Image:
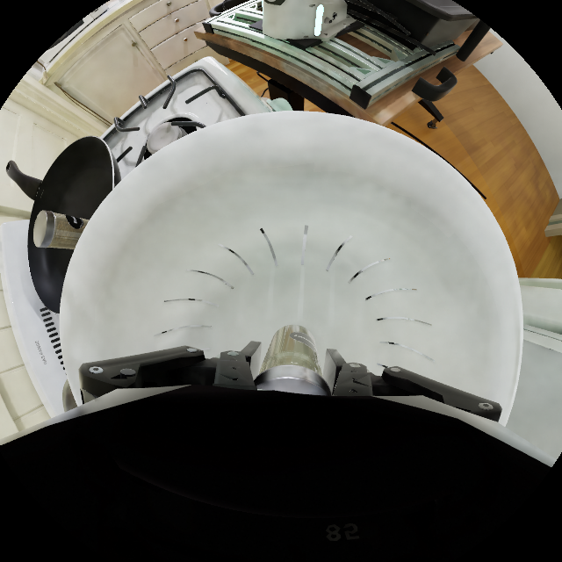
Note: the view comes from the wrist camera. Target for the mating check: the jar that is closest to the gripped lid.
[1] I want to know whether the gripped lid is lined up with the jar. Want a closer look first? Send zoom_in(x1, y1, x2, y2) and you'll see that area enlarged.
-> zoom_in(210, 310, 360, 460)
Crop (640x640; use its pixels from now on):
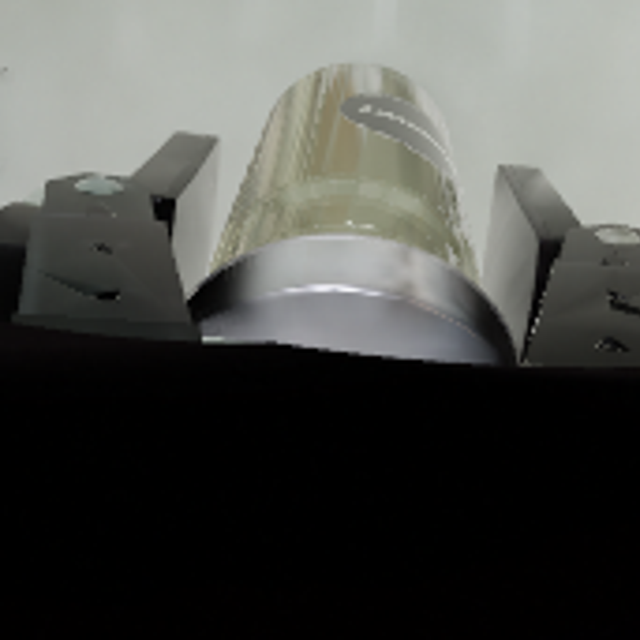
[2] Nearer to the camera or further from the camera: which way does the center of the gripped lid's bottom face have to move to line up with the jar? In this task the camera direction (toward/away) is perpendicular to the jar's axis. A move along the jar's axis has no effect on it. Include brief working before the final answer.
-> Leading end at [337, 389], jar at [339, 344]
Gap along the axis ≈ 19.1 mm
Pushed straight on, it lands at [344, 318]
Its miss has a component of 26.4 px nearer to the camera
Scale that way ≈ 5.91 px/mm
Offset = 26.4 / 5.91 = 4.5 mm
Answer: Further
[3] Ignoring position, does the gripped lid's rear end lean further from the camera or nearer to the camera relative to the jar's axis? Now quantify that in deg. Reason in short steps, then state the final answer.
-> If it were straight, the gripped lid would be seen about 33° from end-on
It's seen about 34° from end-on
Its rear end leans 34 - 33 = 1° further from the camera, so its leading end points nearer to the camera
Answer: 1° further
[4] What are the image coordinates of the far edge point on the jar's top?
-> [330, 449]
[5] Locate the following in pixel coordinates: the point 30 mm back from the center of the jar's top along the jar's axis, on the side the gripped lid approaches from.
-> [328, 467]
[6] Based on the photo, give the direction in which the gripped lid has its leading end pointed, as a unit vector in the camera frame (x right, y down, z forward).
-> [0.06, -0.06, 1.00]
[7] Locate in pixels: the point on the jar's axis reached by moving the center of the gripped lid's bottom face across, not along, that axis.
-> [333, 417]
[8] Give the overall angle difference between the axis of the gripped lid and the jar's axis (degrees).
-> 1
